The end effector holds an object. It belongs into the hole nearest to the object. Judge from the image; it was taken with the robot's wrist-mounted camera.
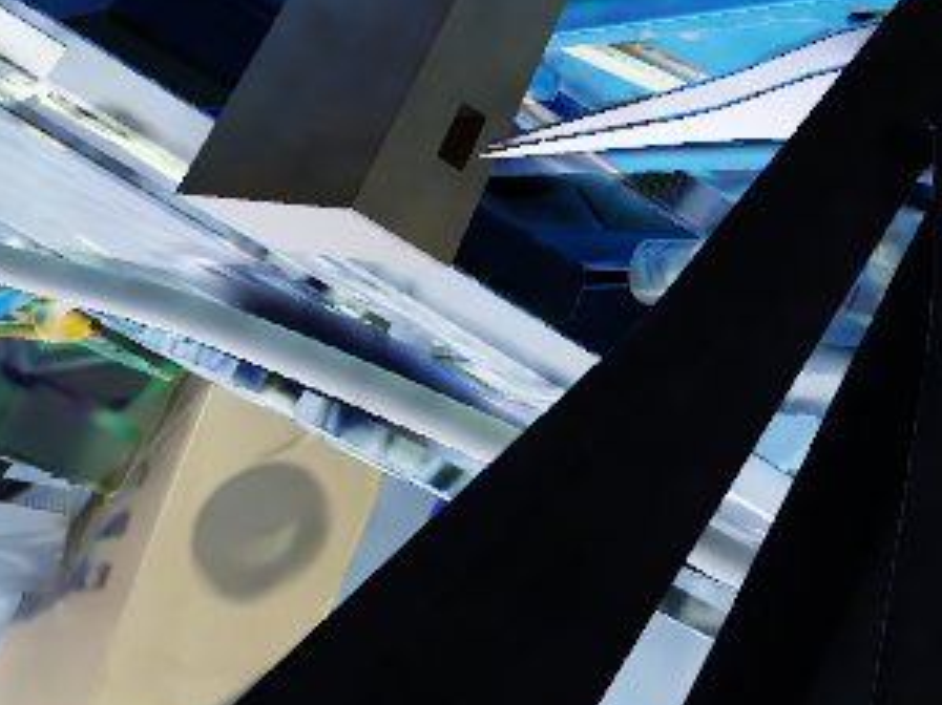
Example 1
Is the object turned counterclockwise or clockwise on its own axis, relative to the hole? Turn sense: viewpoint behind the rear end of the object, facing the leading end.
clockwise
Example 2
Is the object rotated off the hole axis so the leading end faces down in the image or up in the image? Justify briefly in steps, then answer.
Leading end at [487, 149]
30 mm back along its center line: [677, 113]
If it were straight, that would be at [685, 158]
The difference has a component of 44.3 px up in the image
At about 10.87 px/mm, that's 44.3 / 10.87 = 4.1 mm
Its rear end leans asin(4.1 / 30) = 8° that way, so its leading end points down in the image
=> down
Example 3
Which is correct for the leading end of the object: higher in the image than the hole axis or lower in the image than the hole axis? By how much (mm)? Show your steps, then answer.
Leading end at [487, 149], hole at [462, 136]
Gap along the axis ≈ 3.6 mm
Pushed straight in, it lands at [466, 148]
Its miss has a component of 11.5 px down in the image
Scale that way ≈ 9.65 px/mm
Offset = 11.5 / 9.65 = 1.2 mm
=> lower, 1.2 mm
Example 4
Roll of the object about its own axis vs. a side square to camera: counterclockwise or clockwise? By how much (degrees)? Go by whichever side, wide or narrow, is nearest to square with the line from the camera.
counterclockwise, 36°
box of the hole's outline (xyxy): [436, 100, 487, 172]
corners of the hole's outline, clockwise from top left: [462, 100], [487, 117], [462, 172], [436, 155]
